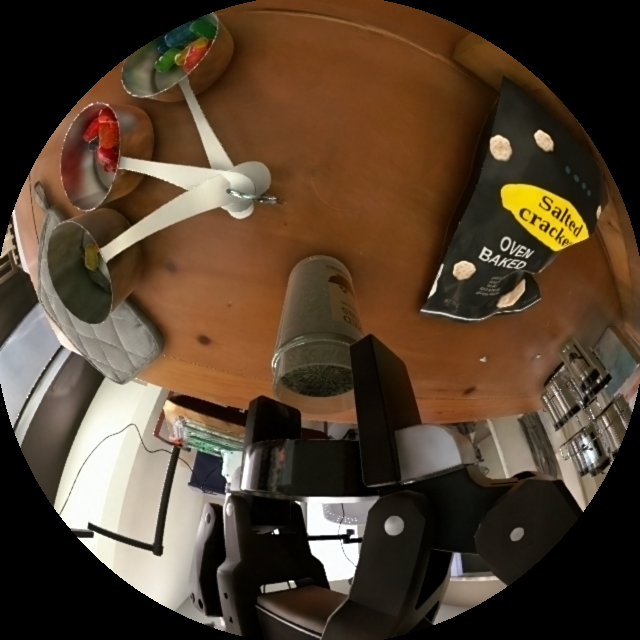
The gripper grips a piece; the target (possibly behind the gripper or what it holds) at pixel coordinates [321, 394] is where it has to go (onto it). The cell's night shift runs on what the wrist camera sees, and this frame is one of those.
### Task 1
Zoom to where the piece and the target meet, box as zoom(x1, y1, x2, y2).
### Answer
zoom(200, 230, 530, 560)
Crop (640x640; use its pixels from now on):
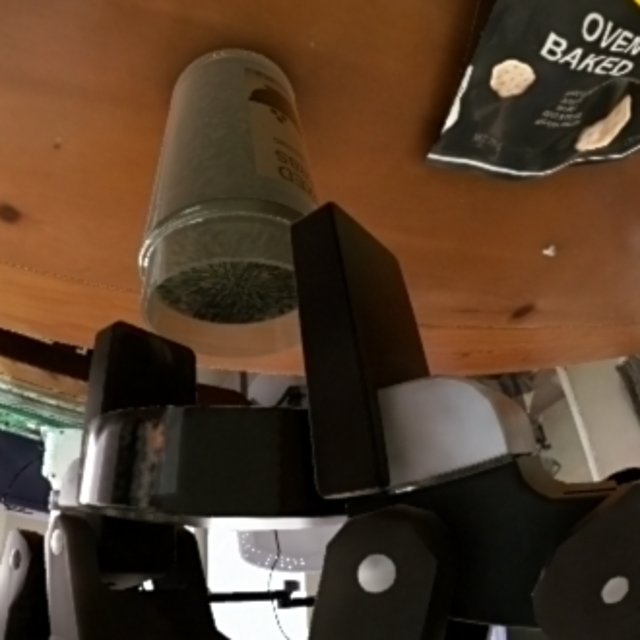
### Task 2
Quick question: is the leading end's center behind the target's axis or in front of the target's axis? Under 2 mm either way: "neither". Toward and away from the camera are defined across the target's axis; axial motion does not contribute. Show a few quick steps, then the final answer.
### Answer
Leading end at (238, 447), target at (235, 318)
Gap along the axis ≈ 30.9 mm
Pushed straight on, it lands at (235, 287)
Its miss has a component of 30.5 px toward the viewer
Scale that way ≈ 2.78 px/mm
Offset = 30.5 / 2.78 = 11.0 mm
Answer: In front
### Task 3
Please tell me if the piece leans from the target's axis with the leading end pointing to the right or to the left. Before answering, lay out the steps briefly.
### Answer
Leading end at (238, 447)
10 mm back along its center line: (236, 510)
If it were straight, that would be at (239, 510)
The difference has a component of 3.0 px to the left
At about 7.11 px/mm, that's 3.0 / 7.11 = 0.4 mm
Its tail end leans asin(0.4 / 10) = 2° that way, so its leading end points to the right
Answer: Right
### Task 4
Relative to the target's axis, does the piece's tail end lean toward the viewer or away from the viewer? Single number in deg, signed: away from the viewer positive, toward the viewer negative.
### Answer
3
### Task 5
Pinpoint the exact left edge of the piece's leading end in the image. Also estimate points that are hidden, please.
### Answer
(94, 435)
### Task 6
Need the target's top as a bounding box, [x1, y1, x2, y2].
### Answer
[139, 258, 331, 360]
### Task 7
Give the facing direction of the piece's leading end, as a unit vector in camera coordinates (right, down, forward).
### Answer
[0.03, -0.67, 0.75]
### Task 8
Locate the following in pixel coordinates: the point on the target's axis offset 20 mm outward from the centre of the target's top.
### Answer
(237, 407)
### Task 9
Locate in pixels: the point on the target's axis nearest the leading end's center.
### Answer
(238, 463)
